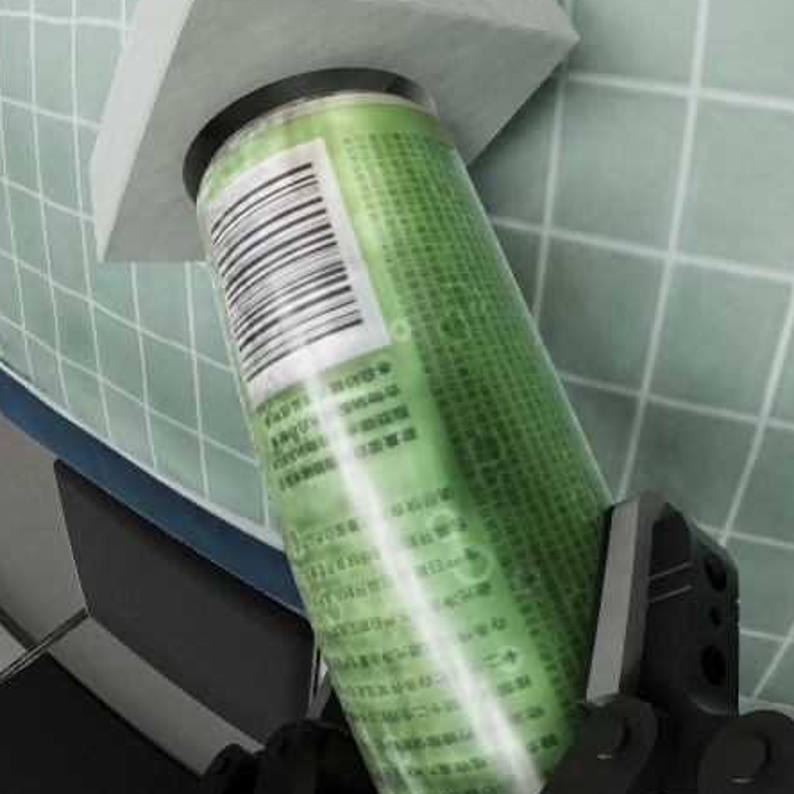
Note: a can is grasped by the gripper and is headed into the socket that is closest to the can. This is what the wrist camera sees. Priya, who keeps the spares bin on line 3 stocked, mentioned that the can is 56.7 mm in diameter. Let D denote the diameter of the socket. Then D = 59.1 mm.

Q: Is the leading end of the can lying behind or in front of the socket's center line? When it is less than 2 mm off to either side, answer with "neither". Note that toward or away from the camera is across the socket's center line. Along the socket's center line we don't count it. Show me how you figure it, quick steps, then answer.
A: Leading end at [320, 166], socket at [313, 158]
Gap along the axis ≈ 4.3 mm
Pushed straight in, it lands at [316, 150]
Its miss has a component of 6.7 px toward the viewer
Scale that way ≈ 2.47 px/mm
Offset = 6.7 / 2.47 = 2.7 mm
=> in front

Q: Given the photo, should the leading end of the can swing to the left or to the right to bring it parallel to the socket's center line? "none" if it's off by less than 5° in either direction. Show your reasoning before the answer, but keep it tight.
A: Leading end at [320, 166]
50 mm back along its center line: [393, 382]
If it were straight, that would be at [392, 382]
The difference has a component of 1.2 px to the right
At about 5.35 px/mm, that's 1.2 / 5.35 = 0.2 mm
Its tail end leans asin(0.2 / 50) = 0° that way
=> none

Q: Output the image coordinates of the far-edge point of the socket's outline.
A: [332, 217]

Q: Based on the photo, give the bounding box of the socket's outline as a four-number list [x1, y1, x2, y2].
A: [182, 68, 438, 227]

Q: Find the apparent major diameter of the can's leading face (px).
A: 242

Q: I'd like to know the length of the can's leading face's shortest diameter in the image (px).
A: 130

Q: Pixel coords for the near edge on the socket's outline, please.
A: [289, 76]

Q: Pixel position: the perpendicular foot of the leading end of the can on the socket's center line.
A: [318, 173]
